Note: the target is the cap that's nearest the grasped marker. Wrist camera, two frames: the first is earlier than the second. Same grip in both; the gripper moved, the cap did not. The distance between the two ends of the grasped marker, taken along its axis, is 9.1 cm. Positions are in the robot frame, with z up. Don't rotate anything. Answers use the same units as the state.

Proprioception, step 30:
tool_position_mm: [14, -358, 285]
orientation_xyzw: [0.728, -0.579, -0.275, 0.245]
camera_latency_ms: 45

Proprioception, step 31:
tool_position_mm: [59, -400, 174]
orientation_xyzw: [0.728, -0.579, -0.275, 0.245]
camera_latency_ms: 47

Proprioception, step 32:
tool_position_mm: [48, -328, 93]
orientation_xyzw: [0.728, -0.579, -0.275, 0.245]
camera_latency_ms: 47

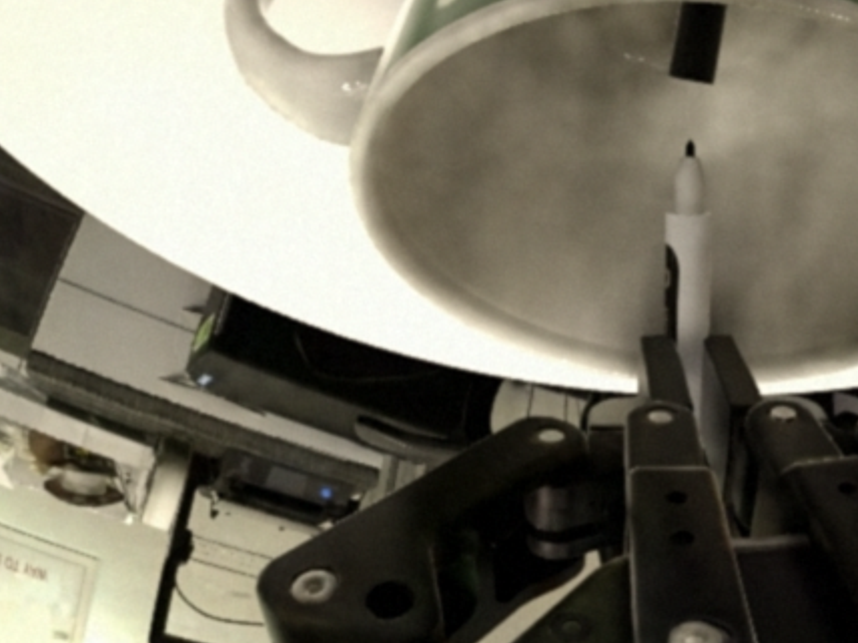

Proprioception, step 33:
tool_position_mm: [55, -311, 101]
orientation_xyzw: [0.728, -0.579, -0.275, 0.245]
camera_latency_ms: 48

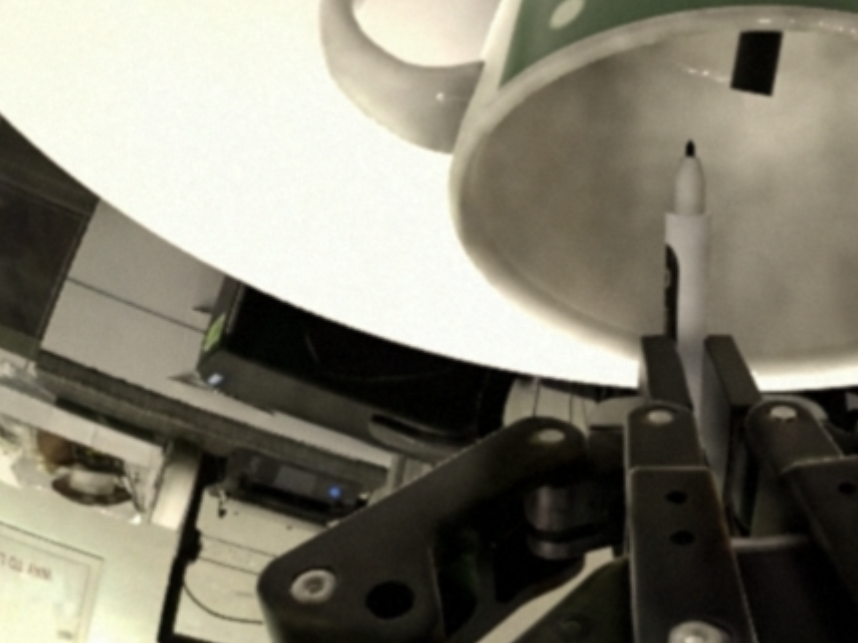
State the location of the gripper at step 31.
[59, -400, 174]
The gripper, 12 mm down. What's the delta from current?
[0, 0, -12]
